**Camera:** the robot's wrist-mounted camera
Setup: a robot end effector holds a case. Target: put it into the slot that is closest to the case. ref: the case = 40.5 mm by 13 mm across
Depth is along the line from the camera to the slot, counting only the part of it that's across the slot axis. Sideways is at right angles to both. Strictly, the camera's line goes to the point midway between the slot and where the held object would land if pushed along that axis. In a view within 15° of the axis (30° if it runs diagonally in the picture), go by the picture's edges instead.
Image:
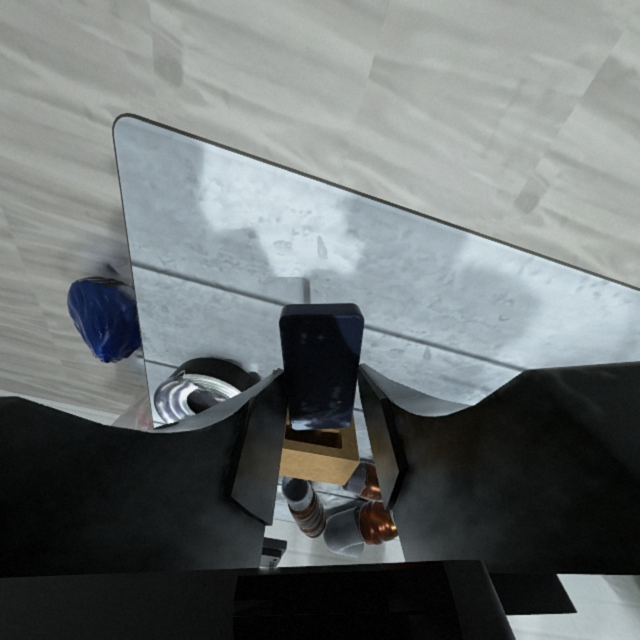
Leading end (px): [320, 421]
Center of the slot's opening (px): [314, 434]
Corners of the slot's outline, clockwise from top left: [287, 420], [341, 430], [342, 449], [284, 439]
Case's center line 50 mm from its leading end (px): [321, 365]
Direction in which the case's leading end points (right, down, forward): [0.00, 0.86, 0.51]
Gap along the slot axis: 15.5 mm
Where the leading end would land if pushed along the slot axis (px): [314, 434]
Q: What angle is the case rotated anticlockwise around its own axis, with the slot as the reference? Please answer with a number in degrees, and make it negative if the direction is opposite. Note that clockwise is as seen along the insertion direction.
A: 3
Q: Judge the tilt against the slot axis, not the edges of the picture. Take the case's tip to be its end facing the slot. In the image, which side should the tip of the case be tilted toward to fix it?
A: Left
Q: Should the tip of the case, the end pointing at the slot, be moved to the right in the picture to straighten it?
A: No
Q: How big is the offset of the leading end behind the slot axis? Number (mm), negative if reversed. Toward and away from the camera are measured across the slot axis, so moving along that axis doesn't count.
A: 0.3
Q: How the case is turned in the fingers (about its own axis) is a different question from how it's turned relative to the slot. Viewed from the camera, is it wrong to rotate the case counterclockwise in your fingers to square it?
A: Yes
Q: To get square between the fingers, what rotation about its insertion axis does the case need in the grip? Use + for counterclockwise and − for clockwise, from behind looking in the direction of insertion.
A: -2°
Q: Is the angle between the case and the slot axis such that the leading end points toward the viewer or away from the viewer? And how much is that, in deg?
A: Away, 6°
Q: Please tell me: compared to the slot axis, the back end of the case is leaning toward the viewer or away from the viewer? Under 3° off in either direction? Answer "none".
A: Toward
